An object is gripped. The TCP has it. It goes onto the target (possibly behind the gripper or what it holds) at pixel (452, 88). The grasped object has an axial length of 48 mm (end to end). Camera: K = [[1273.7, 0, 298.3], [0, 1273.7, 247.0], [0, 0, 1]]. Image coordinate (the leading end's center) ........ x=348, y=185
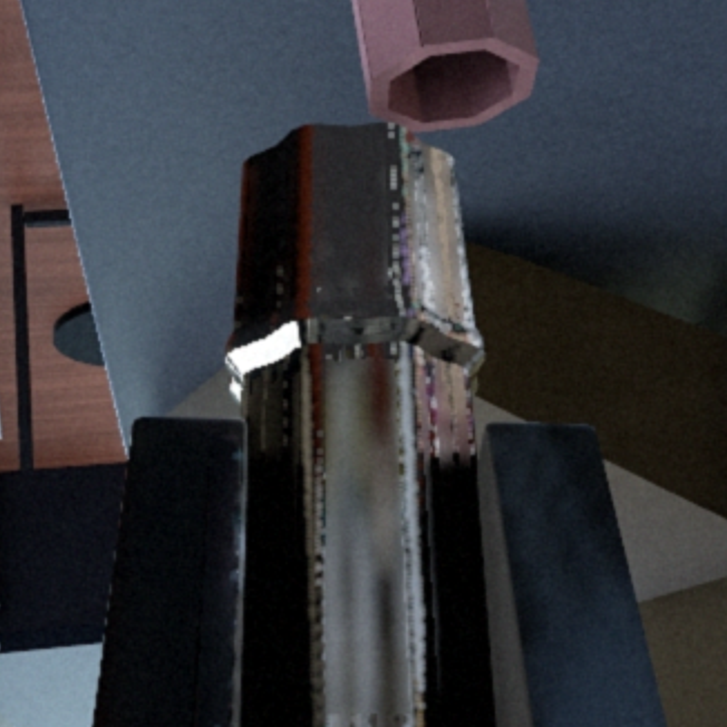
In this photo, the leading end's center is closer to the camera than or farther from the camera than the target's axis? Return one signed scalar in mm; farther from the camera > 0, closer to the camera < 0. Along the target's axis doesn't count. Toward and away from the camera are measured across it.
2.3
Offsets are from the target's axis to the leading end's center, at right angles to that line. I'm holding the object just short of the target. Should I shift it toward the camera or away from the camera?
I should shift it toward the camera.
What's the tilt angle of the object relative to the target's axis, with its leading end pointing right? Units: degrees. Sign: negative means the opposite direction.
5
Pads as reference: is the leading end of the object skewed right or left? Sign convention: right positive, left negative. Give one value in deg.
-1
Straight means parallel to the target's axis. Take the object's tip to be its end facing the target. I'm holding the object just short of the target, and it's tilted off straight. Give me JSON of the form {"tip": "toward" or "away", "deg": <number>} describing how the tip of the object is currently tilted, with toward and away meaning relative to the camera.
{"tip": "away", "deg": 7}
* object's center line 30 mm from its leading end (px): x=360, y=574
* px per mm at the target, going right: 13.3
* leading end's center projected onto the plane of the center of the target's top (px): x=338, y=123
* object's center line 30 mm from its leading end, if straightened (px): x=406, y=583
